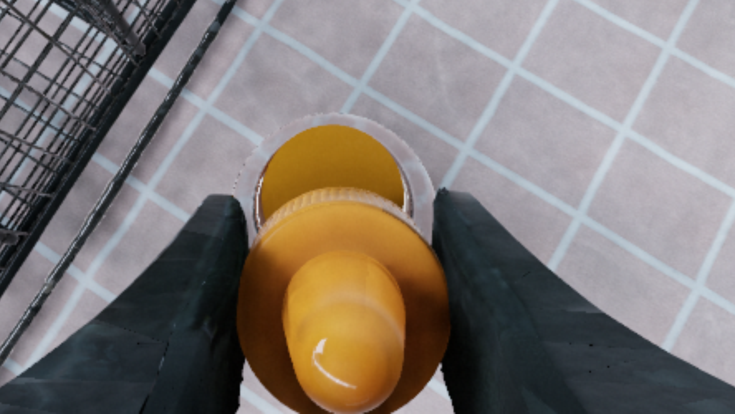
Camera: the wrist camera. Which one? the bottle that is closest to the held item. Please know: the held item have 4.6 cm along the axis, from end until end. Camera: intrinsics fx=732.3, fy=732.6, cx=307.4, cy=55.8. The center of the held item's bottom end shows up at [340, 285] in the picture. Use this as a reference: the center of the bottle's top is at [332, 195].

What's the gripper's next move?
Tilt the held item's top 8 degrees toward the top of the picture, pivoting on its lower end. Move the held item 15.1 mm toward the top of the picture. Then push it straight on.
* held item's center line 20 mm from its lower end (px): [342, 312]
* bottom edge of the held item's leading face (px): [341, 388]
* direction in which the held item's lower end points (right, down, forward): [0.03, 0.13, 0.99]
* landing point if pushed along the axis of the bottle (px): [340, 284]
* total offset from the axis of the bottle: 15.1 mm
